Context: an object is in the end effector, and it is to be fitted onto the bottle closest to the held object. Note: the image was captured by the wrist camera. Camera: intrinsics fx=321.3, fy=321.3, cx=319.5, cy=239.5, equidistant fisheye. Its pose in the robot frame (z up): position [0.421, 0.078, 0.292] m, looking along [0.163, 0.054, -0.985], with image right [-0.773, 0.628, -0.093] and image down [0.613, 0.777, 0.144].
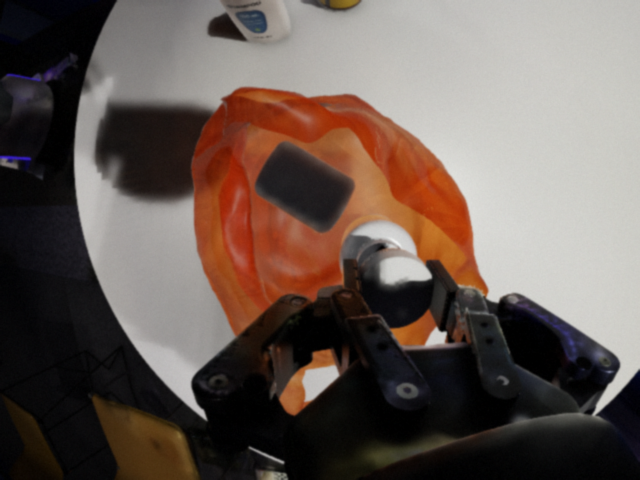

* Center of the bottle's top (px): [381, 267]
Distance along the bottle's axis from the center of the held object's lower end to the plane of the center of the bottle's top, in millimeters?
Unclear when looking along the axis: roughly 23 to 44 mm. A look from the side would settle it.
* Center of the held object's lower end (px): [390, 280]
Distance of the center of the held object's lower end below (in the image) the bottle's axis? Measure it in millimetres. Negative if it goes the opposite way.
-0.8
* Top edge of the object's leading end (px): [393, 248]
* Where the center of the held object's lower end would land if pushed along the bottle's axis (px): [384, 266]
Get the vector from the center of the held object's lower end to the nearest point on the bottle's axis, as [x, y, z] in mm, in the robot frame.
[1.6, -0.3, 0.0]
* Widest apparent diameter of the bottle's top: 51 px
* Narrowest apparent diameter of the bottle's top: 48 px
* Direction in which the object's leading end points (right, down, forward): [0.04, -0.30, 0.95]
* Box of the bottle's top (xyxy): [356, 242, 406, 292]
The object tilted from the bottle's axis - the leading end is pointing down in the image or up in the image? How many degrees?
Up, 9°
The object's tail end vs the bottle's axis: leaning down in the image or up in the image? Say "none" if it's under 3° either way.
Down
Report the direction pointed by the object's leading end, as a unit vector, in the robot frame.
[-0.06, -0.15, -0.99]
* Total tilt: 9°
